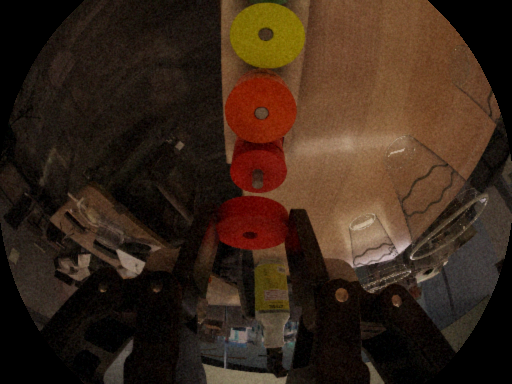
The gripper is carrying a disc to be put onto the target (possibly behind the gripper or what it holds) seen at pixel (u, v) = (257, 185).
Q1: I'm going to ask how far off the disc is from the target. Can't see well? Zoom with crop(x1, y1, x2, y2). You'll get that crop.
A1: crop(180, 140, 310, 270)
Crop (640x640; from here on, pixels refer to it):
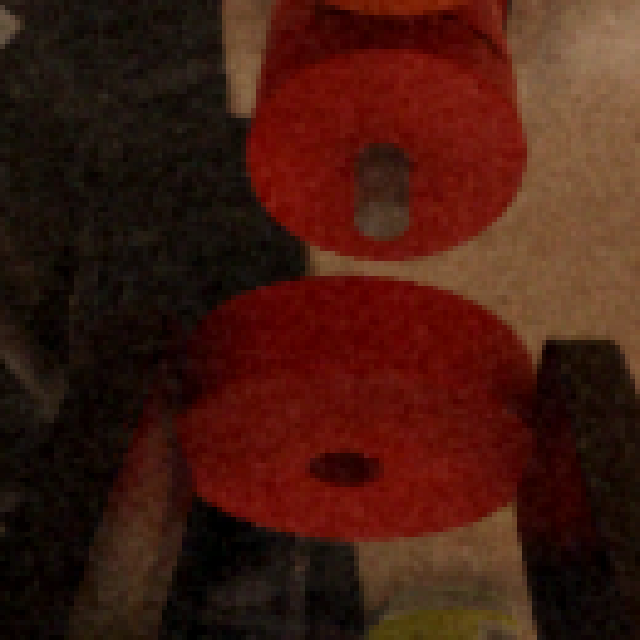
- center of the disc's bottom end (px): x=356, y=383
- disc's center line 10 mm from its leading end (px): x=352, y=470
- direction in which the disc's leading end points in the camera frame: [0.02, -0.76, 0.65]
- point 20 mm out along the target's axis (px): x=382, y=354
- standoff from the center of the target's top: 0.0239 m
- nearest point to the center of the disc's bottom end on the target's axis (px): x=382, y=384
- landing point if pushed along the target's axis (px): x=360, y=222
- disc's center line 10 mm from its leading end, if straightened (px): x=354, y=467
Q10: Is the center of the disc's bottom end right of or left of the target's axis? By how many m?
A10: left, 0.0027 m
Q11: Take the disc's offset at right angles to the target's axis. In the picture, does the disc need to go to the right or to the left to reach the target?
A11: It needs to go to the right.
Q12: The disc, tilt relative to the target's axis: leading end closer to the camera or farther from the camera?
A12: closer
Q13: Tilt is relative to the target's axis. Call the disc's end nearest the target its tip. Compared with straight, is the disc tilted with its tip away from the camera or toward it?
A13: It's tilted with its tip toward the camera.
